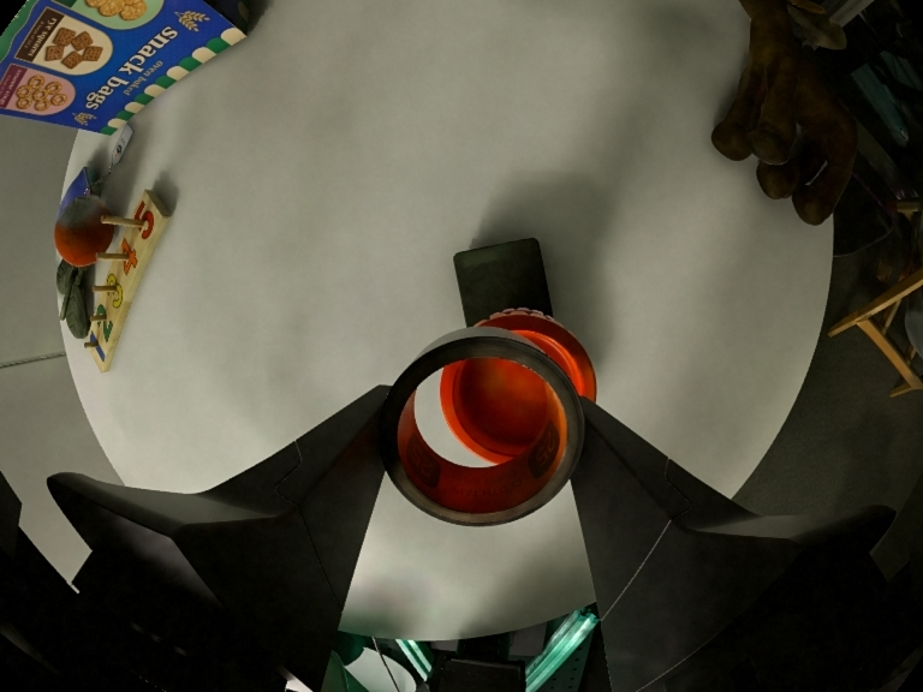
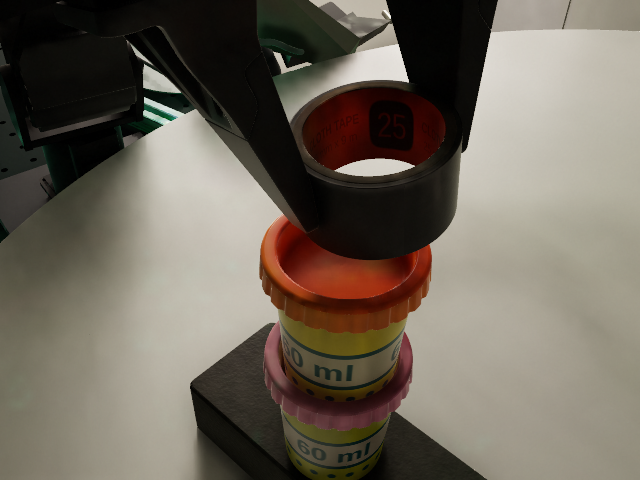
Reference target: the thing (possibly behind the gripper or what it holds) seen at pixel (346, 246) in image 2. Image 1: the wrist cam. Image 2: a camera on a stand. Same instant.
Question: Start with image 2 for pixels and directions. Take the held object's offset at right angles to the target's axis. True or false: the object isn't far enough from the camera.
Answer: False
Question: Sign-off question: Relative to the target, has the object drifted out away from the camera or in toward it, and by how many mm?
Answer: Out away from the camera, 7.3 mm
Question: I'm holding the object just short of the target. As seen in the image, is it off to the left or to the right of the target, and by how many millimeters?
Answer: To the right, 7.4 mm
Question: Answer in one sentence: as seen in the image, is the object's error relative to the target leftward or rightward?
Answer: Its error is rightward.
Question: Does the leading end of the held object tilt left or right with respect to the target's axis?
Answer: right
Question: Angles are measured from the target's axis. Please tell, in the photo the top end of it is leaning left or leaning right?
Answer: left
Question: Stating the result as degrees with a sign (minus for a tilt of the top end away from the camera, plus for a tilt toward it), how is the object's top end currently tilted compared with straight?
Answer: +5°
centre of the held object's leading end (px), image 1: x=480, y=407
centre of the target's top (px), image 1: x=518, y=395
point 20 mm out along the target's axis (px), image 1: x=517, y=415
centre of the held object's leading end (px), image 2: x=375, y=201
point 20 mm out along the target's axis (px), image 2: x=349, y=191
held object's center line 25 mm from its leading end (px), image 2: x=372, y=130
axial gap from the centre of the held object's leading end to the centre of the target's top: 11.7 mm
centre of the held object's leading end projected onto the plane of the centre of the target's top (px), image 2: x=372, y=232
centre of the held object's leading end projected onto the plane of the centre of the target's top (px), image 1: x=484, y=396
